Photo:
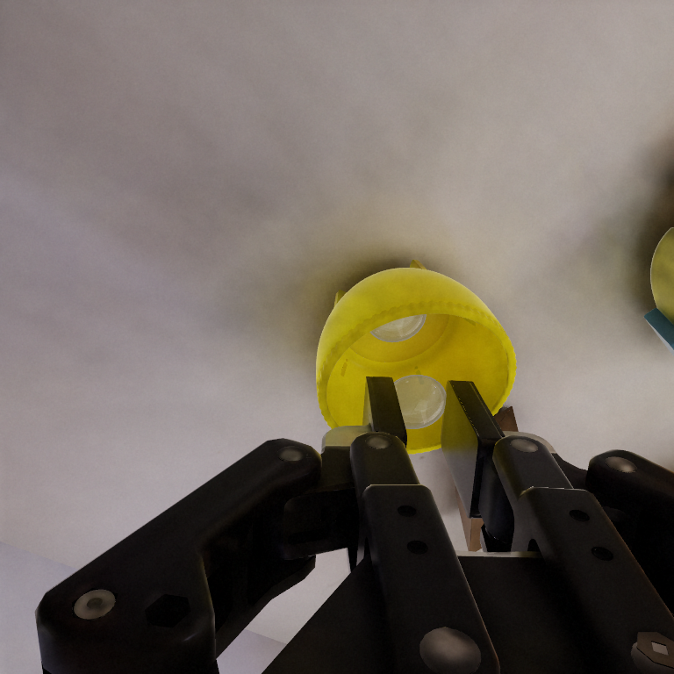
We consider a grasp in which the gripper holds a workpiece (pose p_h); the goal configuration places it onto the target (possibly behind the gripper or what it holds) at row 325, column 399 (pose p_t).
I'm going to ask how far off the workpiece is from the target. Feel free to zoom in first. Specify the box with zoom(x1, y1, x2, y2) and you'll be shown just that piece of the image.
zoom(320, 280, 520, 480)
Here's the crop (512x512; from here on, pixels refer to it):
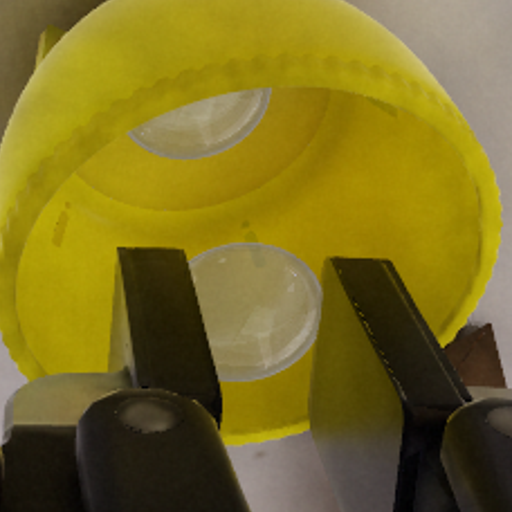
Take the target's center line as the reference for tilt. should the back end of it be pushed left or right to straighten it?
right
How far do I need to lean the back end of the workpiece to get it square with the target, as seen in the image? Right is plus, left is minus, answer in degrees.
6°
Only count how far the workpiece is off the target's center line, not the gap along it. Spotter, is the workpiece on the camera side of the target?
No
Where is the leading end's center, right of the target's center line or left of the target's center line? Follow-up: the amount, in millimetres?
2.6 mm left
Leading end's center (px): (237, 296)
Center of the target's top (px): (201, 116)
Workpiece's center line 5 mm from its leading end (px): (242, 328)
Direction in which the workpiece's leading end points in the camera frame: [-0.01, -0.64, 0.77]
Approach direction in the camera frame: [-0.12, -0.62, 0.78]
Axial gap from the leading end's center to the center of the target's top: 23.2 mm
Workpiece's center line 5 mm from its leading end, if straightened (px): (247, 327)
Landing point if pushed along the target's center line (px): (197, 169)
